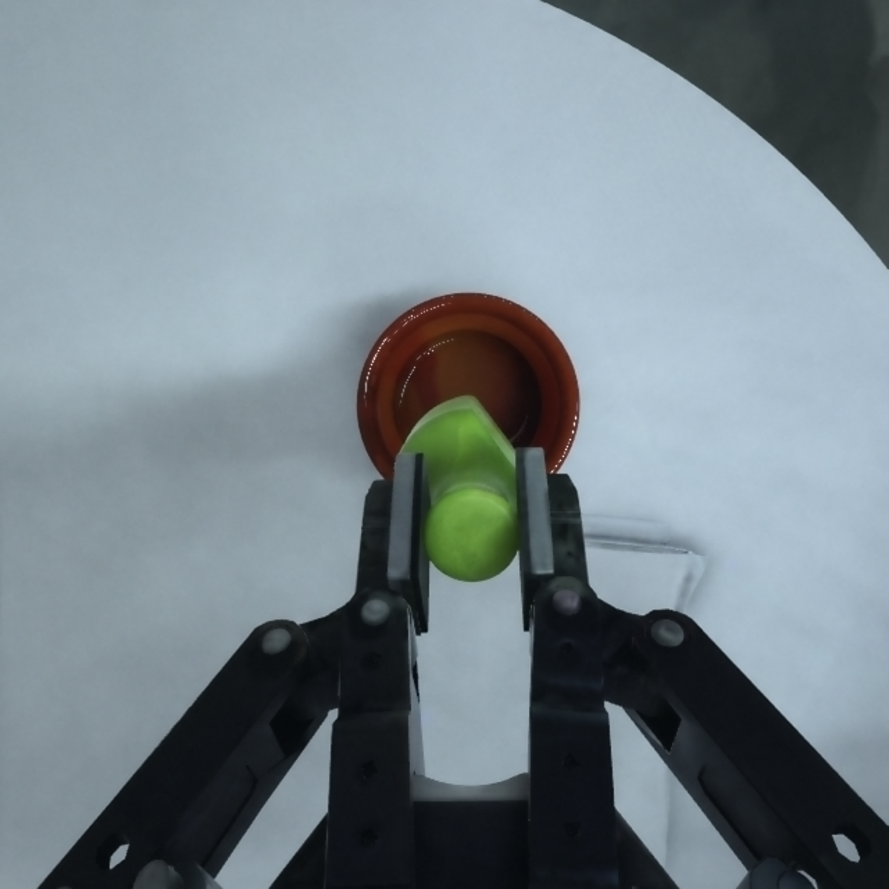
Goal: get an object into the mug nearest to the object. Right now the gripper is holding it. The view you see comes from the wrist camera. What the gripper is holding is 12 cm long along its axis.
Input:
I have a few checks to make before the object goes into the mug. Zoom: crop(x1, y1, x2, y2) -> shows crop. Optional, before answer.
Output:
crop(210, 220, 620, 630)
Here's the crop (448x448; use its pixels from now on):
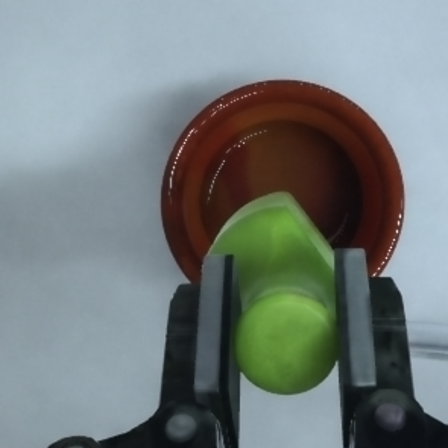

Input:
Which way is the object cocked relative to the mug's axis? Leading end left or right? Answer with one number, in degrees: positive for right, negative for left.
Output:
0.7
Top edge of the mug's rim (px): (282, 90)
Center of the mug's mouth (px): (281, 202)
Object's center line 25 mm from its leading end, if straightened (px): (286, 242)
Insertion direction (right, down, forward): [0.03, -0.06, 1.00]
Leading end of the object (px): (285, 238)

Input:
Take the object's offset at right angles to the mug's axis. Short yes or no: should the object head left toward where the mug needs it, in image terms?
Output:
Yes
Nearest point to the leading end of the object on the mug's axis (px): (282, 203)

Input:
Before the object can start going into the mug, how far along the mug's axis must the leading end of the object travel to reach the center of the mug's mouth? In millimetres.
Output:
Hard to tell from nearly end-on: about 4 to 34 mm. A side view would settle it.
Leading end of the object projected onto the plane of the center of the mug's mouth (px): (284, 236)

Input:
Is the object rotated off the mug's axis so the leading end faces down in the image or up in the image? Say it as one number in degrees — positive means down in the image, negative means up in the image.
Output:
-7.1

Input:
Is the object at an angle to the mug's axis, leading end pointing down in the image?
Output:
No

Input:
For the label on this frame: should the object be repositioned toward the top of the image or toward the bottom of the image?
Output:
Top

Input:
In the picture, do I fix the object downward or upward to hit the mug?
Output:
Fix it upward in the picture.
